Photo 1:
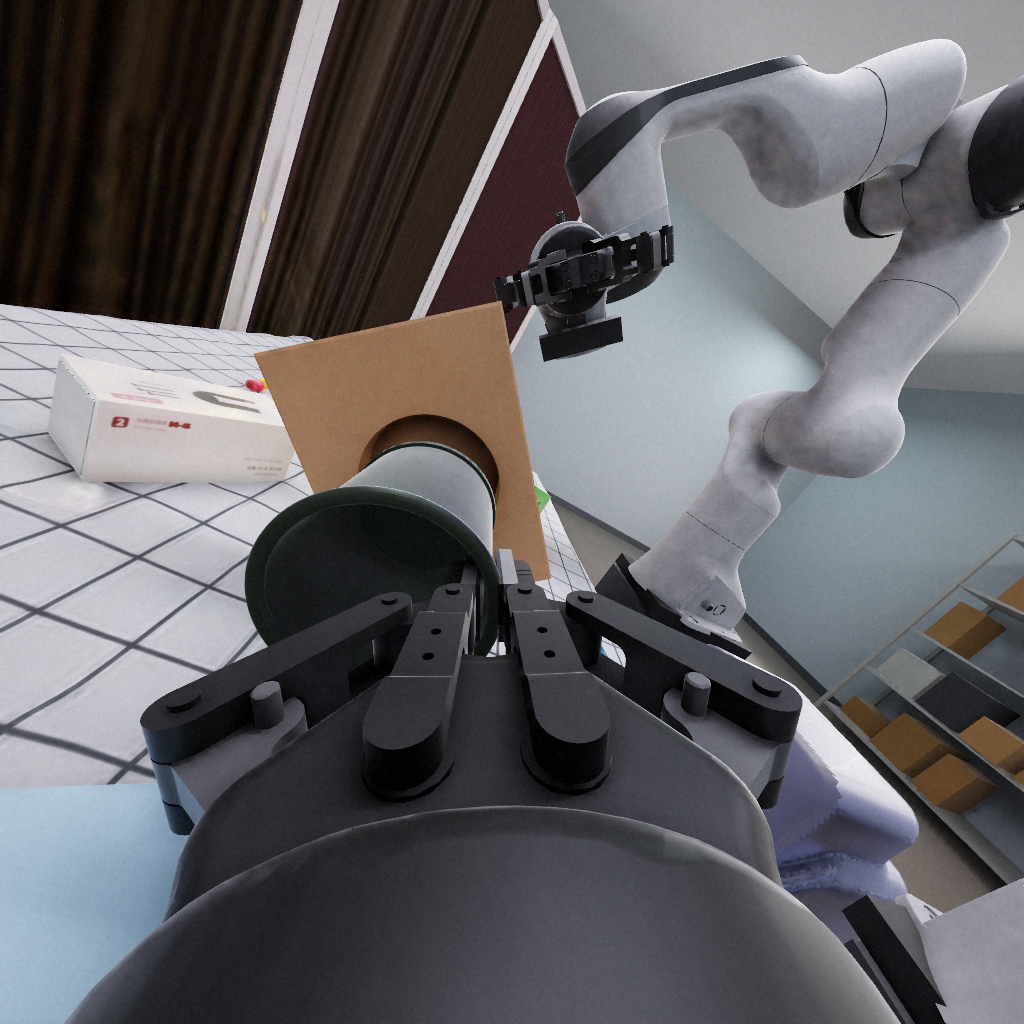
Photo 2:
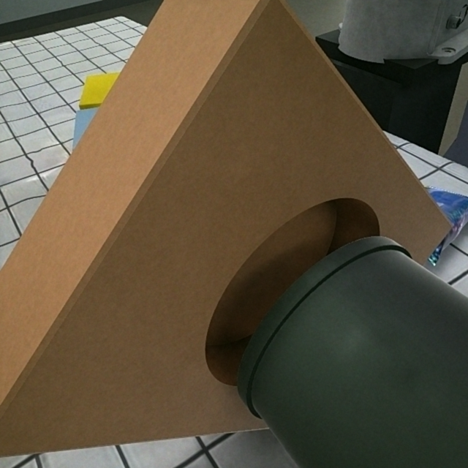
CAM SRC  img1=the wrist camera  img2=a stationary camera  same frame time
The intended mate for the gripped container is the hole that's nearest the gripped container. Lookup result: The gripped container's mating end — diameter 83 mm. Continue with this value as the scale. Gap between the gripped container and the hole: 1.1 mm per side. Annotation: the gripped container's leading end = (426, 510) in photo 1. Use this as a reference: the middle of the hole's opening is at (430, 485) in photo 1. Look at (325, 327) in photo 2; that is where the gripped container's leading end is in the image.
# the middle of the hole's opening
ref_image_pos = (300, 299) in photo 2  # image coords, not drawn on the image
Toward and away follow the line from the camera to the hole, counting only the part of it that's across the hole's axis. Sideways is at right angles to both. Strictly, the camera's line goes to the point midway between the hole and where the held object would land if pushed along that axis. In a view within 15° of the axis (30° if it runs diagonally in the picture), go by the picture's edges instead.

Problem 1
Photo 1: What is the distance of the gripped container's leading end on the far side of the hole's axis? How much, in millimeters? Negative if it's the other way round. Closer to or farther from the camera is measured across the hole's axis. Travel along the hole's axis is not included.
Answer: 11.7
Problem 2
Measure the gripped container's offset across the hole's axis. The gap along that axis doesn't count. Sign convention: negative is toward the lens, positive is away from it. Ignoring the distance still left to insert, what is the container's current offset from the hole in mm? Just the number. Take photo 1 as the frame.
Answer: 11.7
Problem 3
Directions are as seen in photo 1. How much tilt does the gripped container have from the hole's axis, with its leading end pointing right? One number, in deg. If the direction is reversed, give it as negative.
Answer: 1
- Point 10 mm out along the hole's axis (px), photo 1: (427, 491)
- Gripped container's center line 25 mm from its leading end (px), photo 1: (418, 527)
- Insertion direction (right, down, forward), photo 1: [-0.07, -0.38, 0.92]
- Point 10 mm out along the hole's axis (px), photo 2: (319, 315)
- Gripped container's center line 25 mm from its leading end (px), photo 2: (375, 375)
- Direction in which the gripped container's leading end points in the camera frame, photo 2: [-0.56, -0.52, 0.64]
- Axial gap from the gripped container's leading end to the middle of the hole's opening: 9.7 mm
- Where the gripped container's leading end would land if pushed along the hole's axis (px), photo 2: (308, 312)
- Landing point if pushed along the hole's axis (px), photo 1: (428, 504)
